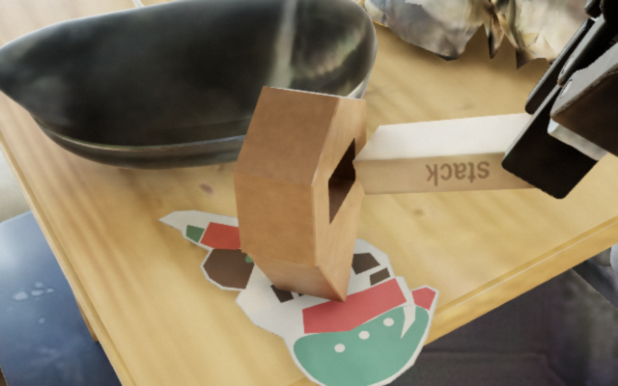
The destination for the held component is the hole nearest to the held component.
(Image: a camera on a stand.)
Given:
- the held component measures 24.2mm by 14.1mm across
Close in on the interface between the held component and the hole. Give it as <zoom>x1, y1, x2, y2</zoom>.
<zoom>300, 30, 550, 280</zoom>
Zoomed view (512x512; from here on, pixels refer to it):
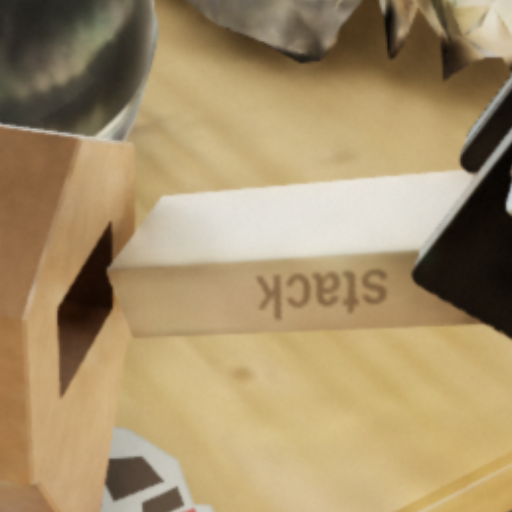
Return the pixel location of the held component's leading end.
(146, 266)
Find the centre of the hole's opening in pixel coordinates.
(86, 308)
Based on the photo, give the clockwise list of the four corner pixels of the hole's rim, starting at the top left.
(111, 218), (113, 307), (60, 401), (56, 308)
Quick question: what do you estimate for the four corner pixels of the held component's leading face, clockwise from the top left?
(161, 195), (186, 261), (131, 339), (104, 270)
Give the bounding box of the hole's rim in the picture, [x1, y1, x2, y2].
[56, 218, 113, 401]
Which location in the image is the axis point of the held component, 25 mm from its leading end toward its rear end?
(276, 258)
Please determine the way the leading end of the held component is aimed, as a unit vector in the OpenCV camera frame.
[-0.82, 0.03, 0.57]
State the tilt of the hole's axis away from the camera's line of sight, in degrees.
74.2
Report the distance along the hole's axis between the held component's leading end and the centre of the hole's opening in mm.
6.0 mm
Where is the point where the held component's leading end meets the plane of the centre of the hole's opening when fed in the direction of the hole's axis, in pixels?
(113, 260)
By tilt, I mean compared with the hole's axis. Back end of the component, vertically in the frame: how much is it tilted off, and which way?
10.8°, up
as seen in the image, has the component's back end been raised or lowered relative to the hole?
it's been raised.
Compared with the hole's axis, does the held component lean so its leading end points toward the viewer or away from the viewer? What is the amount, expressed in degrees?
17.4 degrees away
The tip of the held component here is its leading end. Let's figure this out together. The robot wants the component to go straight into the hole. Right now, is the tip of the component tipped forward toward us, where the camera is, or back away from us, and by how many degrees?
Back away from us, 17.4 degrees.
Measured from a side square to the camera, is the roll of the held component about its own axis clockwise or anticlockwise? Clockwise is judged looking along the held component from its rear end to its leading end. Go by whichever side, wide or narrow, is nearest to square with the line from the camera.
Anticlockwise
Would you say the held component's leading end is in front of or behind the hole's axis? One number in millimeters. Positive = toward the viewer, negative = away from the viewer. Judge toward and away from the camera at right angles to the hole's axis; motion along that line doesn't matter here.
-12.2
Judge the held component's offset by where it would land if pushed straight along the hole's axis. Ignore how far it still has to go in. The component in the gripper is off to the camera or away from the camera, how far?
Away from the camera, 12.2 mm.
